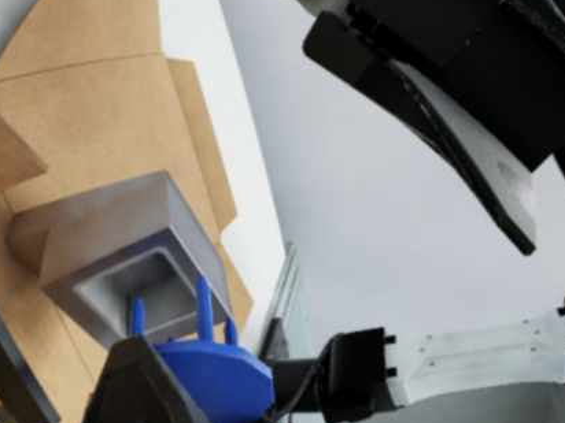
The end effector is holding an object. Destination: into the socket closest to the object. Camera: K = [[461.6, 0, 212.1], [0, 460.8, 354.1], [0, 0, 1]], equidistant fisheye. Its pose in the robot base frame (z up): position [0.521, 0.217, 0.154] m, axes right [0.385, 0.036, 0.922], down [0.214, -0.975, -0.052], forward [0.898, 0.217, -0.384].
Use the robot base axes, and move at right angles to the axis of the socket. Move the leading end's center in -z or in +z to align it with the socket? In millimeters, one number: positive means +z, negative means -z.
-12.4

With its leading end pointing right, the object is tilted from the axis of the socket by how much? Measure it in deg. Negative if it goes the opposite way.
3

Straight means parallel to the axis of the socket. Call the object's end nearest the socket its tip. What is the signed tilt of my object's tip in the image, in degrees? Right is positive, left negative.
3°

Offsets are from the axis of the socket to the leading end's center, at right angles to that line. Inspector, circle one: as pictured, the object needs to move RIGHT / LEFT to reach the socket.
Left

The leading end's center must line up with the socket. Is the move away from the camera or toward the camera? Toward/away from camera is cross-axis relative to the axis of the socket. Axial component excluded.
toward

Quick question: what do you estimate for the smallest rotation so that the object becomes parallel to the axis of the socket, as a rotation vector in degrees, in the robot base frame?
[-2, 1, 1]

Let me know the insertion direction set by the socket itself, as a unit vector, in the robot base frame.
[0.30, 0.91, -0.29]

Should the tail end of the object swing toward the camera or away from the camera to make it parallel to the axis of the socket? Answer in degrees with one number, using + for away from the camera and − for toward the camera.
0

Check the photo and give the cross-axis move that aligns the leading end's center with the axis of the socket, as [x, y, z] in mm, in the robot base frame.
[-8.5, -1.1, -12.4]

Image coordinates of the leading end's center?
[184, 309]

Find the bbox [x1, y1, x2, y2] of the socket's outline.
[77, 250, 203, 338]

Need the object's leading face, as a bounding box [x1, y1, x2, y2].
[133, 272, 233, 341]

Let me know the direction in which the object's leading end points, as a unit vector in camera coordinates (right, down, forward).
[-0.06, -0.81, 0.59]

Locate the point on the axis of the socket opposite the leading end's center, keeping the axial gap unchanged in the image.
[142, 308]

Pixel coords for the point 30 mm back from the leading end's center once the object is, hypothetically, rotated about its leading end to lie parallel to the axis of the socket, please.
[192, 380]

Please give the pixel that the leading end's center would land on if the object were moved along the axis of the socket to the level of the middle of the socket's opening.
[183, 299]
